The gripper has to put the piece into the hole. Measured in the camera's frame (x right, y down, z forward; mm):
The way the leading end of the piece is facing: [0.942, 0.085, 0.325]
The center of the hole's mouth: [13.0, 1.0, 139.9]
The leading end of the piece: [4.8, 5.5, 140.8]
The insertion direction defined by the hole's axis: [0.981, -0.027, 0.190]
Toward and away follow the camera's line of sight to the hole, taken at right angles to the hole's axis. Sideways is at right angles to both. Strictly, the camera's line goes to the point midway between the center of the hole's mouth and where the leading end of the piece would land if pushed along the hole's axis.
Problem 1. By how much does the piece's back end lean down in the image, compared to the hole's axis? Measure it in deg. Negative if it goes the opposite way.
-6.2

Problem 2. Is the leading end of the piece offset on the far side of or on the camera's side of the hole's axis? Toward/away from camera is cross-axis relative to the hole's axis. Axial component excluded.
Far side

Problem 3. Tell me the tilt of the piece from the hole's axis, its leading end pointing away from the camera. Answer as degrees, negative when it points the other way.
+8.3

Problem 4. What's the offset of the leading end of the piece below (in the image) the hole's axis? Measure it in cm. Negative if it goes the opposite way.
+0.4
